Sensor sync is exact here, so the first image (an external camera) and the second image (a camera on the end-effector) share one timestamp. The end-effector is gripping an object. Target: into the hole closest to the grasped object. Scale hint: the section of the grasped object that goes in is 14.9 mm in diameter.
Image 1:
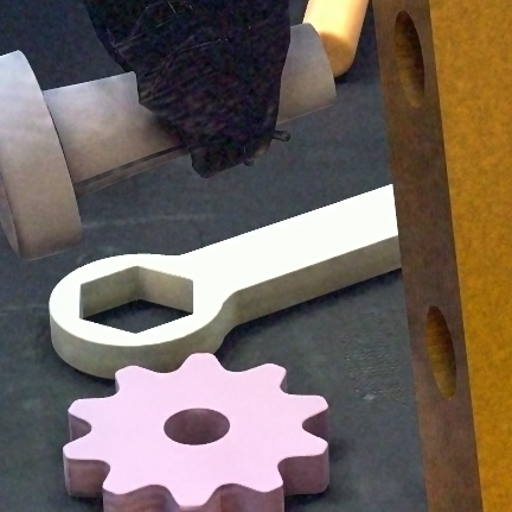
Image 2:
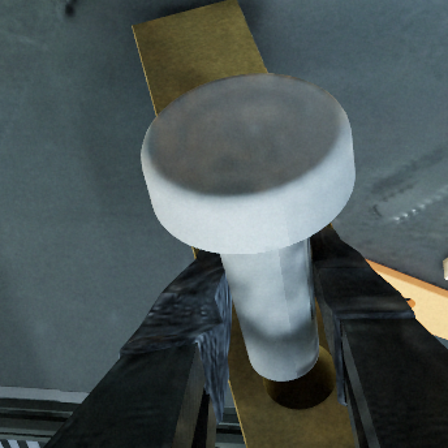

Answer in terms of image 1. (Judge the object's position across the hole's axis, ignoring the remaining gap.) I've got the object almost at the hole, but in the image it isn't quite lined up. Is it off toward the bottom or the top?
top
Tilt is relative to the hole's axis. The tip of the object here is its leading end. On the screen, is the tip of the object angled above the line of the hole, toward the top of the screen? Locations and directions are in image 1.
Yes
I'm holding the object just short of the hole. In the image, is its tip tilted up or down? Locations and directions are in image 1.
Up
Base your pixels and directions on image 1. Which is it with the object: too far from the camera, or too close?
Too close to the camera, 2.8 mm.
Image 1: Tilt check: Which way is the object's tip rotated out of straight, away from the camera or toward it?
The tip is rotated 3° toward the camera.
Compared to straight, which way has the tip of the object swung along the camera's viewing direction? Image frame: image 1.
Toward the camera
